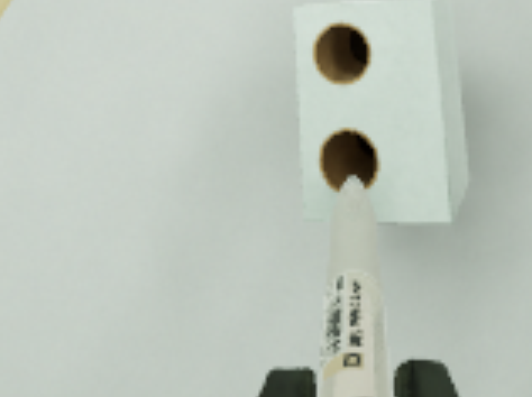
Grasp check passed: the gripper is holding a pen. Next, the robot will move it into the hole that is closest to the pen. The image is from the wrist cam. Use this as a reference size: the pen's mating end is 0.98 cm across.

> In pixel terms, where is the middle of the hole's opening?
(348, 161)
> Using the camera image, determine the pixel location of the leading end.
(353, 183)
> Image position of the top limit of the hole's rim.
(348, 131)
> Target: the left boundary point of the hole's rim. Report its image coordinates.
(321, 159)
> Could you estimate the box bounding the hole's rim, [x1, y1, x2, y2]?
[321, 131, 376, 192]
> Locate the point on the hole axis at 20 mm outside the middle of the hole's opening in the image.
(328, 180)
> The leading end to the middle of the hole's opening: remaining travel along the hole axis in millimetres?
Can't tell exactly at this size: roughly 0 to 6 mm. A closer look would settle it.
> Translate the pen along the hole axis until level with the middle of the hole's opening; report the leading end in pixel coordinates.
(355, 180)
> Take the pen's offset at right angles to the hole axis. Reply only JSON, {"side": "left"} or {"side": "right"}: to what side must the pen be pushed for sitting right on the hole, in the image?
{"side": "left"}
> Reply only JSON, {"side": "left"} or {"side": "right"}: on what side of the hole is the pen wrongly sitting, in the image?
{"side": "right"}
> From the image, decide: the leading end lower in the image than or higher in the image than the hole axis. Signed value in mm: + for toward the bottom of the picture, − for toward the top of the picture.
4.3
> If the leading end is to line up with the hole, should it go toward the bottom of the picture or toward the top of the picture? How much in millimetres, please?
Up, 4.3 mm
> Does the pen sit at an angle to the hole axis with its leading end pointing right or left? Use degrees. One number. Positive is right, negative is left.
-13
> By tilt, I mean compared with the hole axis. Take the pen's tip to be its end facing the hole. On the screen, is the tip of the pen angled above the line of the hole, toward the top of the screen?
Yes
